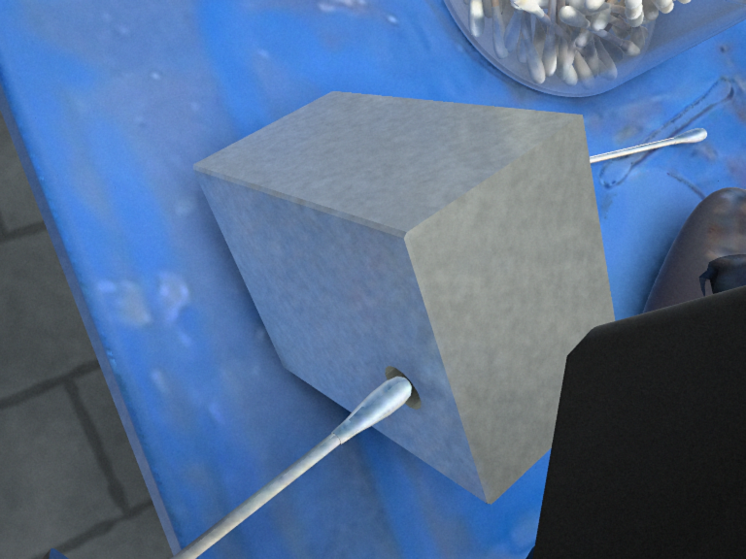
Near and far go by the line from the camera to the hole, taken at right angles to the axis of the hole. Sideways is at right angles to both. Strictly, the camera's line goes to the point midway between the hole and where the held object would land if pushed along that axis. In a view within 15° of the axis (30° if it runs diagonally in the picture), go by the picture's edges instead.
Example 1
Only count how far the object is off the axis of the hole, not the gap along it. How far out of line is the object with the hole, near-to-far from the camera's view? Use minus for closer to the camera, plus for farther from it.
-9 mm
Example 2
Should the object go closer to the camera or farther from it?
Farther
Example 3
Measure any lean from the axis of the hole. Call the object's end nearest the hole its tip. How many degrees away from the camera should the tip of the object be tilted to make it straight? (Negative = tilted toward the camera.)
-3.2°
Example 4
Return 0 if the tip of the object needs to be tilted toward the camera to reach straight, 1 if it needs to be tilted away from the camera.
0
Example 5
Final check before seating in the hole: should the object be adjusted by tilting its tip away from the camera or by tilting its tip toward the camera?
It should be adjusted by tilting its tip 3.2° toward the camera.
